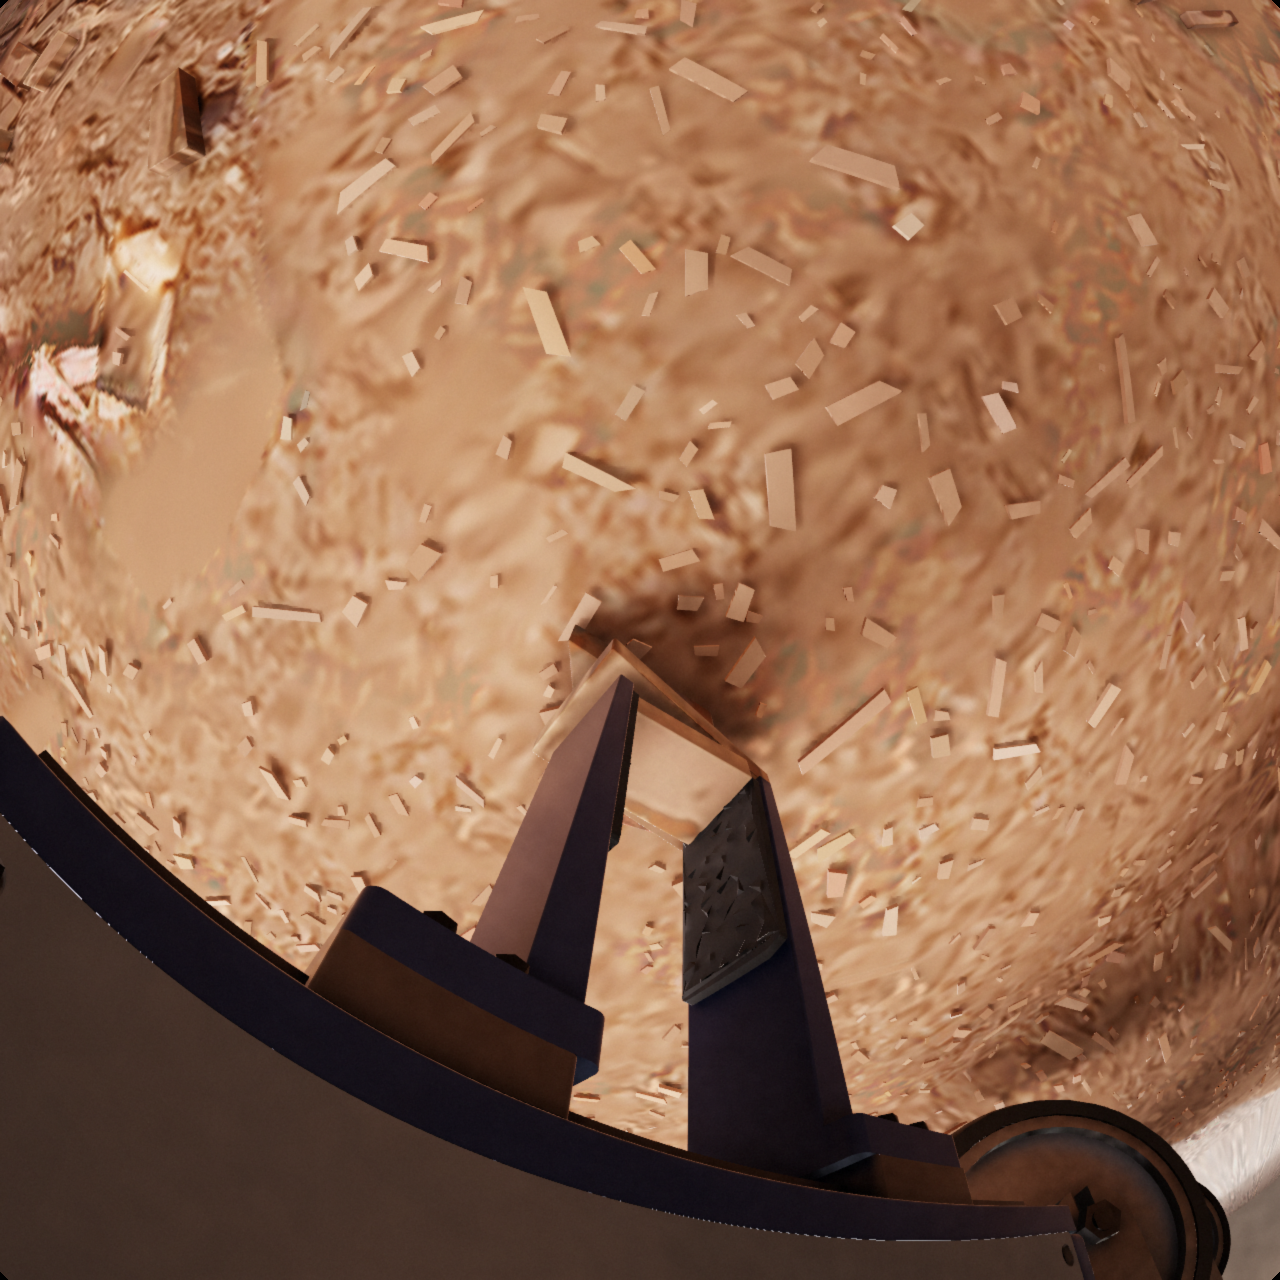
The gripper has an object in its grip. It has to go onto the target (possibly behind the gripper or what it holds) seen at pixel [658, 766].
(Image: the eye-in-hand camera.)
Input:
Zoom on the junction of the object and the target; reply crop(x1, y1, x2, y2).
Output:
crop(470, 550, 860, 940)
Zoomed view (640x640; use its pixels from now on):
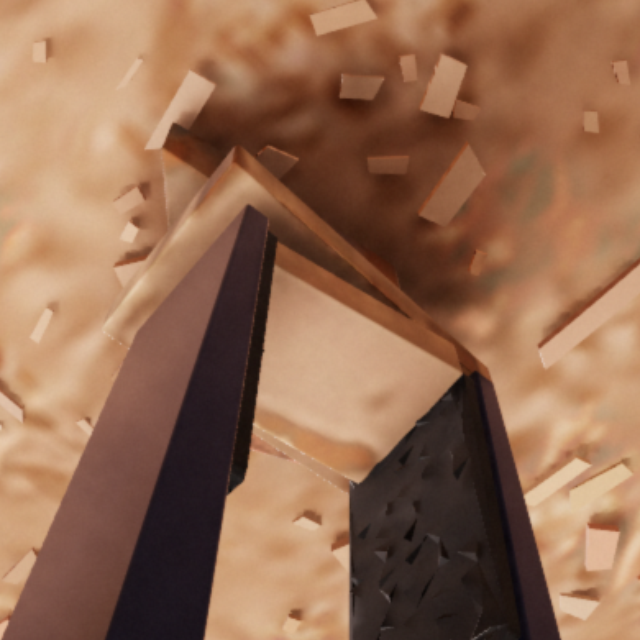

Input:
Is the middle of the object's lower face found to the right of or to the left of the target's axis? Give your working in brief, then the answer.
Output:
Leading end at (316, 348), target at (309, 354)
Gap along the axis ≈ 2.9 mm
Pushed straight on, it lands at (316, 339)
Its miss has a component of 7.2 px to the right
Scale that way ≈ 6.74 px/mm
Offset = 7.2 / 6.74 = 1.1 mm
Answer: Right

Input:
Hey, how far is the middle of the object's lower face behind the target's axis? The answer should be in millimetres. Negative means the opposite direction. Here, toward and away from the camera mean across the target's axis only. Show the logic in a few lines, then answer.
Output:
Leading end at (316, 348), target at (309, 354)
Gap along the axis ≈ 2.9 mm
Pushed straight on, it lands at (316, 339)
Its miss has a component of 15.4 px toward the viewer
Scale that way ≈ 5.87 px/mm
Offset = 15.4 / 5.87 = 2.6 mm
Answer: -2.6

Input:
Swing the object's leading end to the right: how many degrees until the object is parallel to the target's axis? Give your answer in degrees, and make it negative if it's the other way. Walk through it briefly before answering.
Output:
Leading end at (316, 348)
10 mm back along its center line: (317, 383)
If it were straight, that would be at (317, 383)
The difference has a component of 0.5 px to the right
At about 7.33 px/mm, that's 0.5 / 7.33 = 0.1 mm
Its rear end leans asin(0.1 / 10) = 1° that way, so its leading end points to the left
Answer: 1

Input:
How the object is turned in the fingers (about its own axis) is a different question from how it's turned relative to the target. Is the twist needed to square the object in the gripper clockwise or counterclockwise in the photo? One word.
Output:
clockwise

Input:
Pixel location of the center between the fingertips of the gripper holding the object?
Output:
(316, 364)

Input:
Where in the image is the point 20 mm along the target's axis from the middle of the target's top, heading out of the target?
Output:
(310, 428)
